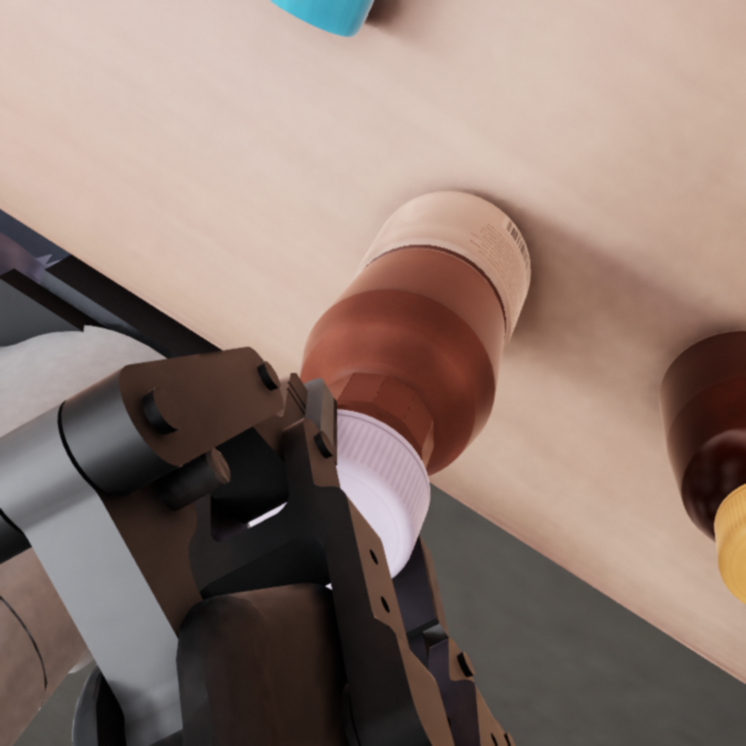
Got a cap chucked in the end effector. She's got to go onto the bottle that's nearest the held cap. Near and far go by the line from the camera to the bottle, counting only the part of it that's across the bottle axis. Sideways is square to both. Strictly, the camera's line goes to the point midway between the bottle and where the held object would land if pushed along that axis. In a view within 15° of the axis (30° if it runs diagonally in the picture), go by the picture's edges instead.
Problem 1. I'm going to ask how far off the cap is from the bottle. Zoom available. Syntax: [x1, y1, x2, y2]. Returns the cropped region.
[260, 300, 530, 570]
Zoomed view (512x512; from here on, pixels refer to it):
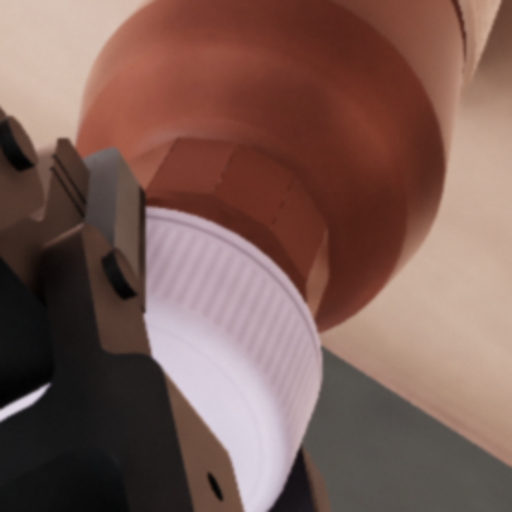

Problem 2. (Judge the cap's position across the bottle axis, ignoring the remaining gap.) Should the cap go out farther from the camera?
Yes

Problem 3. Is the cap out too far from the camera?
No

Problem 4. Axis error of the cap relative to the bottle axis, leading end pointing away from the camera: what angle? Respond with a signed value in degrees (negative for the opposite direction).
-1

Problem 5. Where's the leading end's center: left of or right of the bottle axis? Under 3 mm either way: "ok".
ok

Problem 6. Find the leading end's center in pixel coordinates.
[169, 337]

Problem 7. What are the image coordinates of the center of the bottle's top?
[187, 296]

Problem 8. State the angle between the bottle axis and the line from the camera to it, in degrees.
38

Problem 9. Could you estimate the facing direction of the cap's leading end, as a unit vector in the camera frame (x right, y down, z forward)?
[0.26, -0.48, 0.84]

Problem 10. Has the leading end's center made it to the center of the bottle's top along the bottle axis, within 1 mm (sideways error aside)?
No

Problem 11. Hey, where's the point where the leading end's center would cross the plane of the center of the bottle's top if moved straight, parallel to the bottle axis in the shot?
[203, 268]
